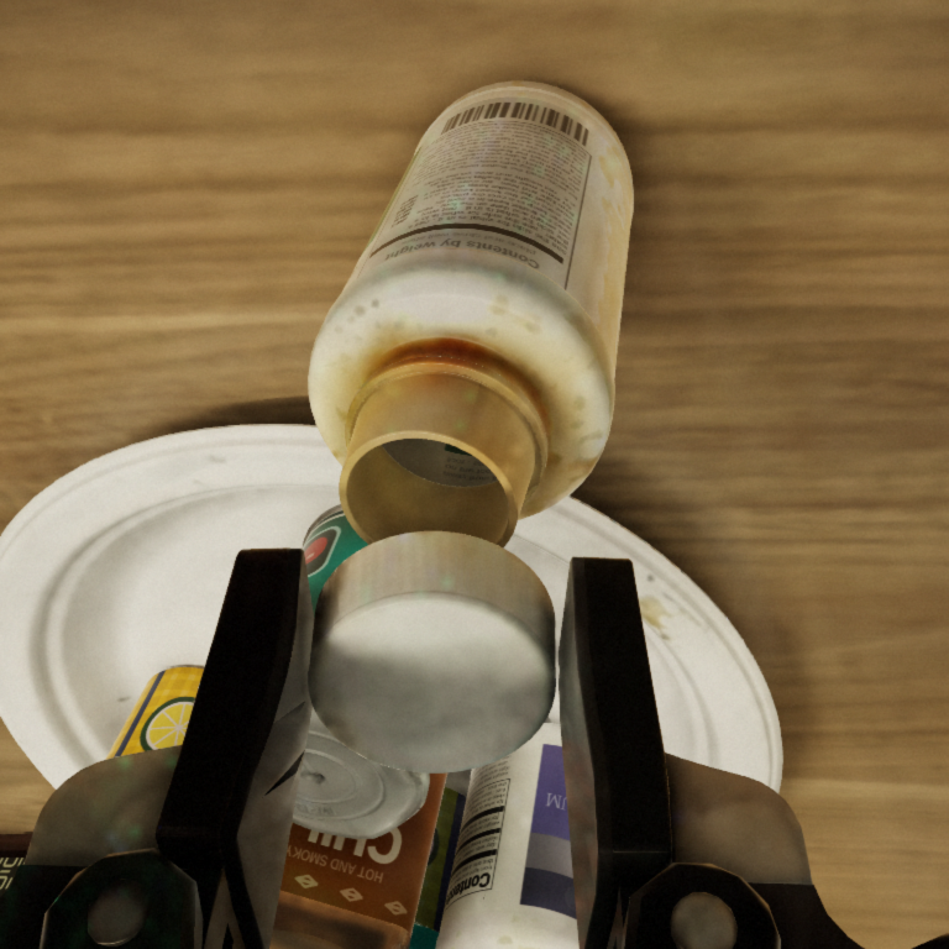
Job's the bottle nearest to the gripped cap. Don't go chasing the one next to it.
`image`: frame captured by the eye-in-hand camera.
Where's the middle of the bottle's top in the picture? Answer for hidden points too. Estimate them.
(427, 505)

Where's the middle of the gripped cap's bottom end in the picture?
(435, 623)

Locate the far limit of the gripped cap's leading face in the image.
(412, 707)

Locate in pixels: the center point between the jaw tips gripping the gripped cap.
(437, 602)

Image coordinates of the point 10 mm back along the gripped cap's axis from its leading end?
(432, 684)

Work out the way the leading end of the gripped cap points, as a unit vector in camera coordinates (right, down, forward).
[0.00, -0.54, 0.84]

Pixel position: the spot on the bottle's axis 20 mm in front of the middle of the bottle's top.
(389, 625)

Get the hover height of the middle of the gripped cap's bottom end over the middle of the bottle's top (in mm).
12.2 mm

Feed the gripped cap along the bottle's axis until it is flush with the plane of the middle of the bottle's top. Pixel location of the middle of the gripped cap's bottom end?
(454, 553)

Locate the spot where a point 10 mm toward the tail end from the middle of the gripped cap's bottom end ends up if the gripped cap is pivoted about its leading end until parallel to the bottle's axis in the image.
(417, 690)

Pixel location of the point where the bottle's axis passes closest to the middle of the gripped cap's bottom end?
(405, 574)

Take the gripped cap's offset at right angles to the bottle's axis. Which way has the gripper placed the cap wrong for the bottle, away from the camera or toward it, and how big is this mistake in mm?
Away from the camera, 6.5 mm.

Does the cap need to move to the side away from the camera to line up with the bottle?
No

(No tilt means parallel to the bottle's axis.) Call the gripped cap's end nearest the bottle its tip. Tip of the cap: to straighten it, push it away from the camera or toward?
Toward

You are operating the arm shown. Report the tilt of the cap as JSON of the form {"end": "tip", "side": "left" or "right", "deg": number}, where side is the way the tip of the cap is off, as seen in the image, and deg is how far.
{"end": "tip", "side": "left", "deg": 8}

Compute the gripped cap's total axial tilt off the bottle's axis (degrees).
11°
